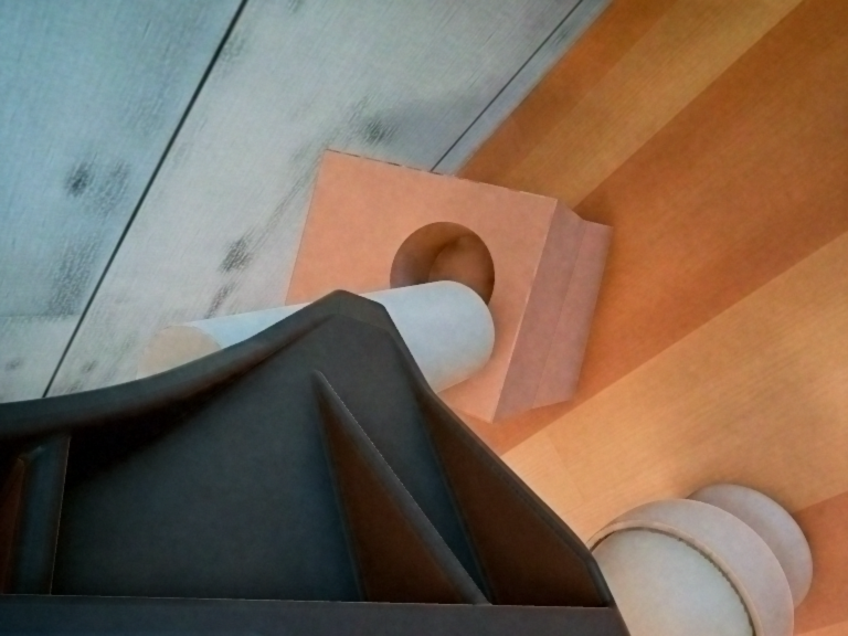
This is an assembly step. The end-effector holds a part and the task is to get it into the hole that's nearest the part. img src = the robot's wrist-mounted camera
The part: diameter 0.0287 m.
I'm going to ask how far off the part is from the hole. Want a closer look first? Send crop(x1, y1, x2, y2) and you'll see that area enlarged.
crop(300, 180, 720, 600)
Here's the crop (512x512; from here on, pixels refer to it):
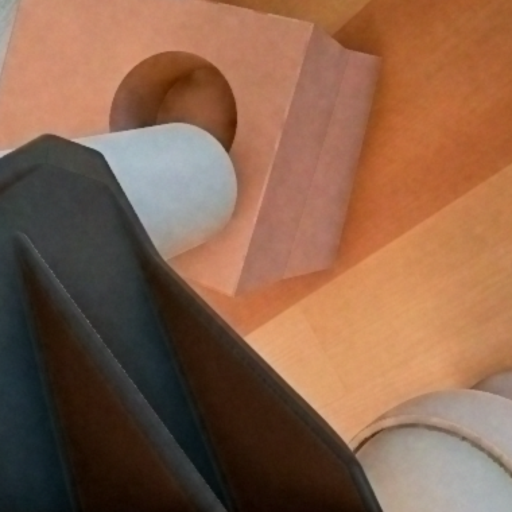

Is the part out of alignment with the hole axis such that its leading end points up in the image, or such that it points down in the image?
up

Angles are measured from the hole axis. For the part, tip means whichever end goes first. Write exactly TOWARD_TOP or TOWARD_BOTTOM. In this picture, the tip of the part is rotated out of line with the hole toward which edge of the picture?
TOWARD_TOP

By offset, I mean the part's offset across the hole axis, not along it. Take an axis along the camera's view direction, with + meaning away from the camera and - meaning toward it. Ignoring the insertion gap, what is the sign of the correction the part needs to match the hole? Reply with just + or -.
+

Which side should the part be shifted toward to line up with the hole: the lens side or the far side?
the far side

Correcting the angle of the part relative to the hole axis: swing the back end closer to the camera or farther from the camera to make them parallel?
closer

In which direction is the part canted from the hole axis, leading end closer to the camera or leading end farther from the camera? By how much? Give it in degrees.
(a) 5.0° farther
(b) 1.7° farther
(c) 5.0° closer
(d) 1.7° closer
c

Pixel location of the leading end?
(180, 184)

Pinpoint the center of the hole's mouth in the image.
(170, 120)

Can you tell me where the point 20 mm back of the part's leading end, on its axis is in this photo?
(135, 198)

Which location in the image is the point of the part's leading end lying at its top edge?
(183, 122)

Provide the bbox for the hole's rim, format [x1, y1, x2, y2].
[109, 50, 237, 189]

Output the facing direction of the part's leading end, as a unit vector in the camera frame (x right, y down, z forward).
[0.51, -0.13, 0.85]

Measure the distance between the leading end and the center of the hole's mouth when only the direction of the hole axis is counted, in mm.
2.8 mm
